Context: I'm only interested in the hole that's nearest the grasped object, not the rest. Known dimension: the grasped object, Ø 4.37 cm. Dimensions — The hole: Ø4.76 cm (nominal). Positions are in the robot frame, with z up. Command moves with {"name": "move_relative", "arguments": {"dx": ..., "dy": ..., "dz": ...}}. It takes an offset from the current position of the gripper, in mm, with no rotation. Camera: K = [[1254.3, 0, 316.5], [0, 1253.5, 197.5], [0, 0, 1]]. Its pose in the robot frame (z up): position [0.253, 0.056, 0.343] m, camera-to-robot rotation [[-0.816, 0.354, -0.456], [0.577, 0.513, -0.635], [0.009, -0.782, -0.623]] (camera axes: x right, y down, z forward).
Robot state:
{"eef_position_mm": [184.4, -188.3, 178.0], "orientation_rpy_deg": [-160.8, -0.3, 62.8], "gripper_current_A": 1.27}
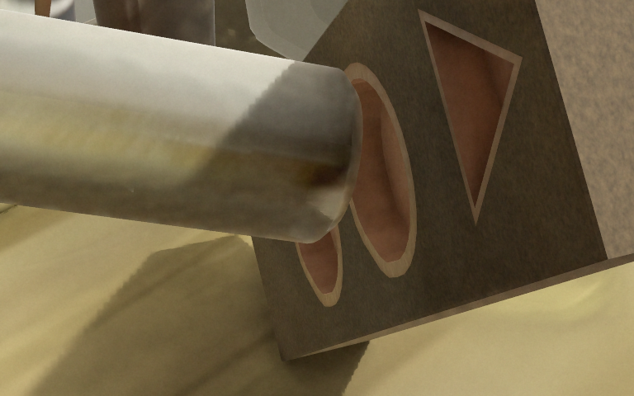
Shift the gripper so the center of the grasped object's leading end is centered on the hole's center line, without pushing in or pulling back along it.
{"name": "move_relative", "arguments": {"dx": -0.1, "dy": -0.3, "dz": -7.0}}
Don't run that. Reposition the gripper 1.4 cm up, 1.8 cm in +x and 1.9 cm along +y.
{"name": "move_relative", "arguments": {"dx": 18.0, "dy": 19.0, "dz": 14.0}}
